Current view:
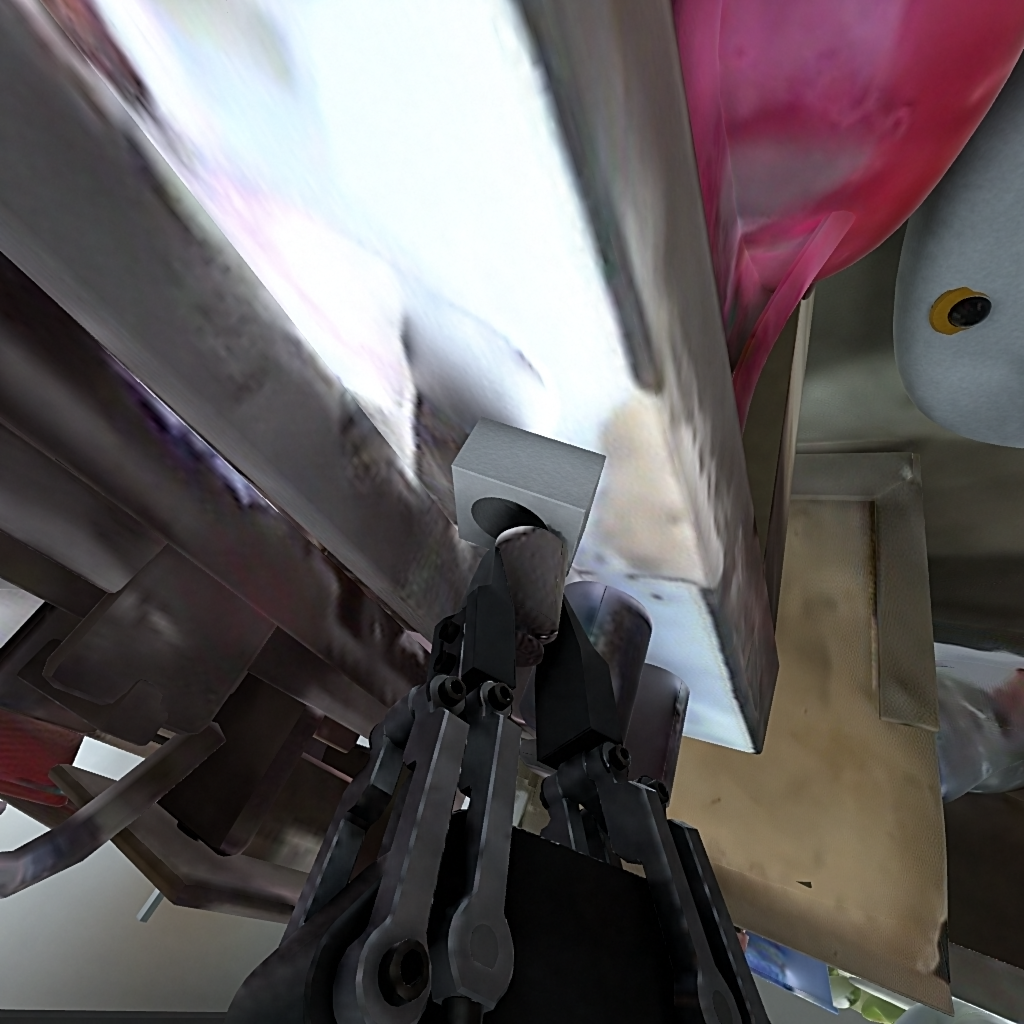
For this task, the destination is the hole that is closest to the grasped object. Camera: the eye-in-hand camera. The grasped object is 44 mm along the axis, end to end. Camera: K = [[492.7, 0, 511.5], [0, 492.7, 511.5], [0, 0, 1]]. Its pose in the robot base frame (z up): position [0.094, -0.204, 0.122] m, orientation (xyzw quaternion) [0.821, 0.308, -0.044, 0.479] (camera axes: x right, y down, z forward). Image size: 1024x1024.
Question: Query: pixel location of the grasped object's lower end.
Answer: (532,545)
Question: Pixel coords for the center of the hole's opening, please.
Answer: (509,524)
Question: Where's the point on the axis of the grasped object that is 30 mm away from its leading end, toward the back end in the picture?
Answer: (517,617)
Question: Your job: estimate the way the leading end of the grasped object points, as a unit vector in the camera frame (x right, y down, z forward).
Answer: [0.19, -0.72, 0.66]
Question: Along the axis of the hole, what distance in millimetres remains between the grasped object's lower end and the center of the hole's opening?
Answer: 5 mm
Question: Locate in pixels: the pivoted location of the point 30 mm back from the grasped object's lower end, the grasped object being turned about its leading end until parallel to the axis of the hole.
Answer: (501,617)
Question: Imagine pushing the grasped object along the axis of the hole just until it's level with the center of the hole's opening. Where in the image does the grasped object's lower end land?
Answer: (537,535)
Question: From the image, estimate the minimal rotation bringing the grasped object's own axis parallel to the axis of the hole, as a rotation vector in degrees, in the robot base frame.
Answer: [11, -5, 0]
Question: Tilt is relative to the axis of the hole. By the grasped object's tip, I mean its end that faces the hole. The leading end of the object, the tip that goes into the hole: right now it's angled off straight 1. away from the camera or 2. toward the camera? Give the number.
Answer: 1
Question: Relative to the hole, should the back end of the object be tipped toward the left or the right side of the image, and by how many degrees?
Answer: Toward the left side, 9 degrees
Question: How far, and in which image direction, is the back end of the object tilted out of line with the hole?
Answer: 9° to the right
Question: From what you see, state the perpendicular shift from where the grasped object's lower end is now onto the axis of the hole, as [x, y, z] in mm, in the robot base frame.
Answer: [-10.0, -4.5, 0.0]
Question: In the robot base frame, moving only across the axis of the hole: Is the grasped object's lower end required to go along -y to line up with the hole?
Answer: Yes
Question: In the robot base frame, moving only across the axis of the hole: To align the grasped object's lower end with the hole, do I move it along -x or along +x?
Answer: -x
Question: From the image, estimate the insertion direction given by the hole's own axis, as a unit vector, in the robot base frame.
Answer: [0.00, 0.00, -1.00]
